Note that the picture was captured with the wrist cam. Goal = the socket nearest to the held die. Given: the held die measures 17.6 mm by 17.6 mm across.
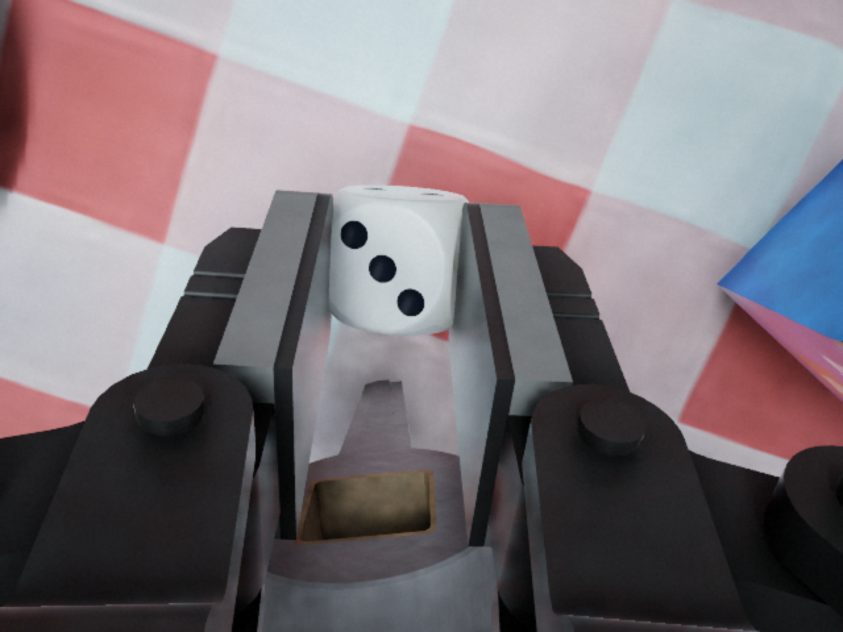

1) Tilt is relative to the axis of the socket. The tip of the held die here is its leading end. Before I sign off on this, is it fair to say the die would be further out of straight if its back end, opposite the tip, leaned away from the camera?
No

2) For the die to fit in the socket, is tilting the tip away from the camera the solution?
No

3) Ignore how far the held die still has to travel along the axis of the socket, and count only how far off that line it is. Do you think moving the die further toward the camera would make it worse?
Yes

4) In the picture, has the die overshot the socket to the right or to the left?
It has overshot to the right.

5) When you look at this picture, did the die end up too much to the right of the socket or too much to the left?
right

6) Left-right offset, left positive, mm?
-6.9 mm

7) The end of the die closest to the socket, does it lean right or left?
It leans left.
